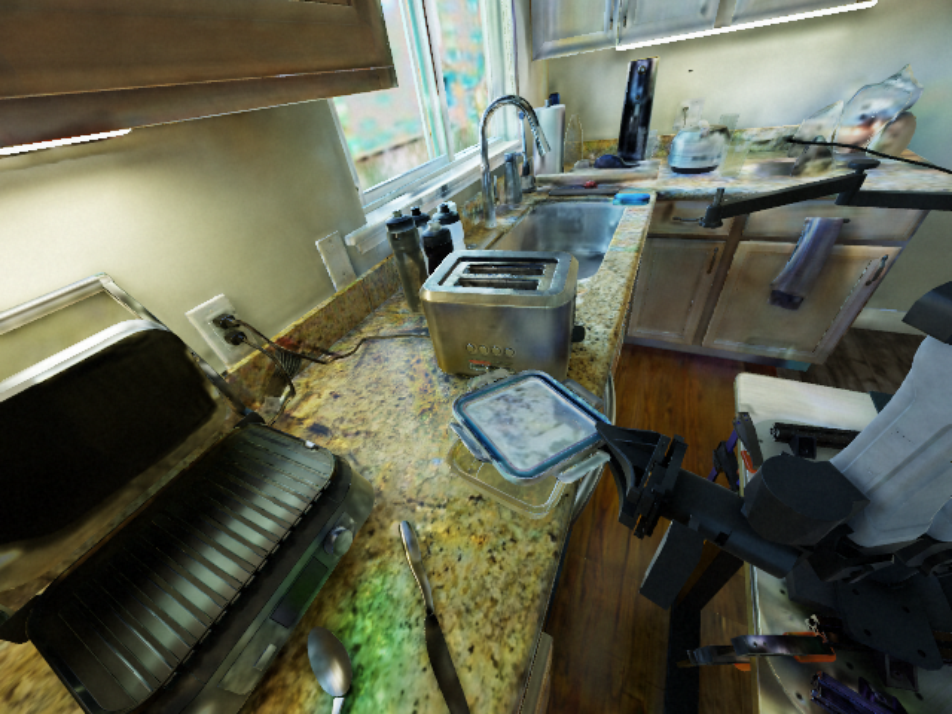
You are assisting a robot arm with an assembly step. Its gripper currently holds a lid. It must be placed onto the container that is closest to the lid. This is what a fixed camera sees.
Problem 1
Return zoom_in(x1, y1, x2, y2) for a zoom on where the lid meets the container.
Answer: zoom_in(370, 350, 630, 610)
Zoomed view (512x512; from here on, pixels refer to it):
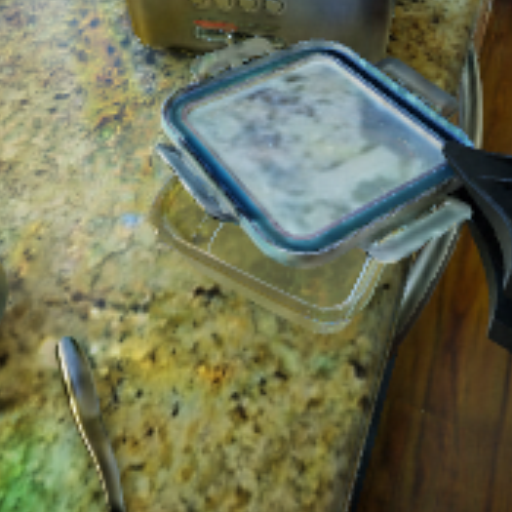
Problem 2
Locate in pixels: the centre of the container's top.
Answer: (289, 183)
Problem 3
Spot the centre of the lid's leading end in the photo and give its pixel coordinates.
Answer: (311, 139)
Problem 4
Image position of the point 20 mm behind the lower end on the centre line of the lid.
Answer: (313, 118)
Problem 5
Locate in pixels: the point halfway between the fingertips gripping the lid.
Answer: (442, 154)
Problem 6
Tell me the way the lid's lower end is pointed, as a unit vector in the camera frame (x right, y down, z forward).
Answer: [0.01, 0.84, 0.54]
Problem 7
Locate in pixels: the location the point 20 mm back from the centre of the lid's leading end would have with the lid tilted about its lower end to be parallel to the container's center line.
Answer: (310, 120)
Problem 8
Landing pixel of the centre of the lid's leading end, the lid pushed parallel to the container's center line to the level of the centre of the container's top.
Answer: (312, 160)
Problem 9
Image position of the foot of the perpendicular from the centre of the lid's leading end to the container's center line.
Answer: (287, 162)
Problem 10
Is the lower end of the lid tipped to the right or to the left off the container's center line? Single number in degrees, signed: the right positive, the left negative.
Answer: -6.9
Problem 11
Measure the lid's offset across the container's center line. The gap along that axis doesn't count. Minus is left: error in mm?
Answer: 17.8 mm
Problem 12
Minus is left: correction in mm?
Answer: -17.8 mm
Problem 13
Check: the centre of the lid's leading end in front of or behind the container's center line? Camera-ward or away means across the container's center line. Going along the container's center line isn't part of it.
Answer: behind
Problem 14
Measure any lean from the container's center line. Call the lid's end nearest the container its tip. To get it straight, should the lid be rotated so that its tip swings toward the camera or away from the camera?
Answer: Away from the camera
